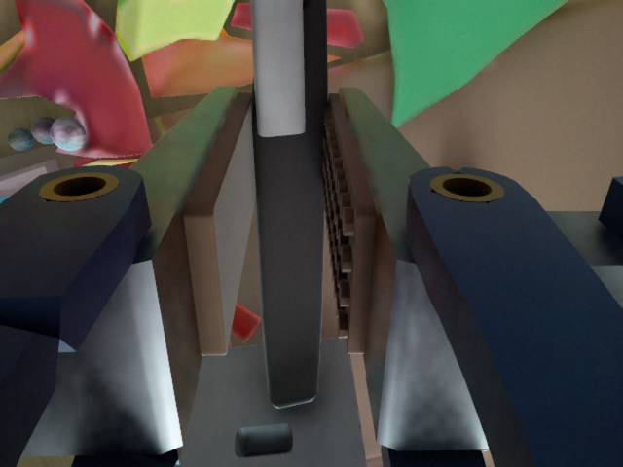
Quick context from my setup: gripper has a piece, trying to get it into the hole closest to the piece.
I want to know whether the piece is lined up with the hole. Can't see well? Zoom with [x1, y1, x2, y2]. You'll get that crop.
[170, 197, 440, 467]
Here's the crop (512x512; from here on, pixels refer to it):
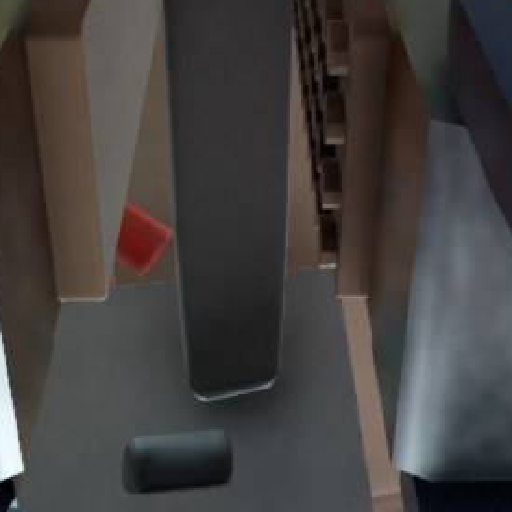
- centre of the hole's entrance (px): (177, 461)
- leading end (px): (232, 379)
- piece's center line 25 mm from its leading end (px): (231, 280)
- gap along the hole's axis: 2.8 mm
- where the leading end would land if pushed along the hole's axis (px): (234, 388)
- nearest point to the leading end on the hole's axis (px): (174, 451)

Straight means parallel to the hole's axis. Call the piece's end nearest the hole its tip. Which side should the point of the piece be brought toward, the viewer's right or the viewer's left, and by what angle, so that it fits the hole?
The viewer's right, 5.2°

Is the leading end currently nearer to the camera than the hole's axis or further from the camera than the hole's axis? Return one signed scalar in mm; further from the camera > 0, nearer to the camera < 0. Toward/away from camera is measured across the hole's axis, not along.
+9.9

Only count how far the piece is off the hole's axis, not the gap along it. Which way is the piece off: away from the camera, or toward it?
away

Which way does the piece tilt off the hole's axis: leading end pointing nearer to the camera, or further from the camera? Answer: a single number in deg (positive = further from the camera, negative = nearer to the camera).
+2.1

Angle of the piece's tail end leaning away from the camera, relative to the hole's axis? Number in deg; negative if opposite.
-2.1

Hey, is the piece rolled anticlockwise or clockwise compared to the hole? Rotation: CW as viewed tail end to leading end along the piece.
anticlockwise

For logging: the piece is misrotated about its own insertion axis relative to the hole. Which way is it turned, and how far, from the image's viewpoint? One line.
counterclockwise 10.5 degrees

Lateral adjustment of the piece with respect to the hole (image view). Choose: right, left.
Left
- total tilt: 5.6°
